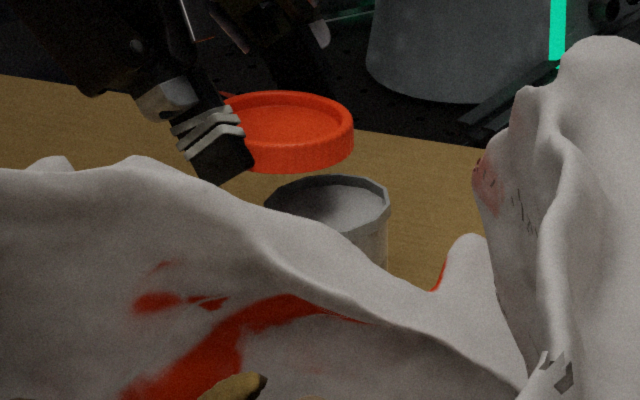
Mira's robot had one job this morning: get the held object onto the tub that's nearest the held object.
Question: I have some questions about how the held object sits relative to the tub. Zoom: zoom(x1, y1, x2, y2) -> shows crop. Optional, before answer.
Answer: zoom(70, 0, 450, 380)
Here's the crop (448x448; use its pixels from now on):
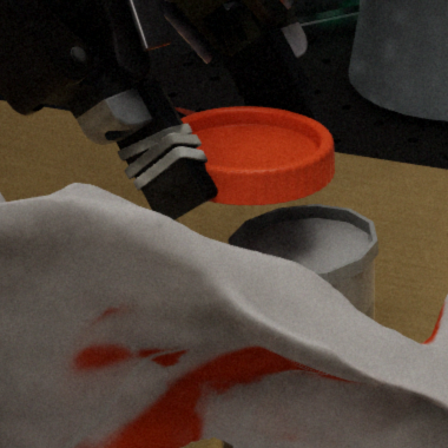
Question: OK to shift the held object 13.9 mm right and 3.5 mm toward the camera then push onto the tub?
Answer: Not yet. Tilt the held object's tail end 6 degrees left and 2 degrees toward the camera, pivoting on its bottom. Then make that move, and guide it straight on.
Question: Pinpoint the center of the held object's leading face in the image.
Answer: (247, 169)
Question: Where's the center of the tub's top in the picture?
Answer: (302, 239)
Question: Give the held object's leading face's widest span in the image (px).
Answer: 175
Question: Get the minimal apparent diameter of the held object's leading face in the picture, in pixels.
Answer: 70
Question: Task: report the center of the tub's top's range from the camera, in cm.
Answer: 59.0 cm
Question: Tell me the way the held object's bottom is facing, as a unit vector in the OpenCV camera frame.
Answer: [-0.02, 0.90, 0.43]
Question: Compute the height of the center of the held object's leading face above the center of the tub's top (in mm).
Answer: 23.4
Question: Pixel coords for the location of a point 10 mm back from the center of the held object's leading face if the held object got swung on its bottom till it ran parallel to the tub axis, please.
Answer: (243, 139)
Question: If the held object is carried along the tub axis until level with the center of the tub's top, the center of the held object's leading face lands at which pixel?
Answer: (255, 239)
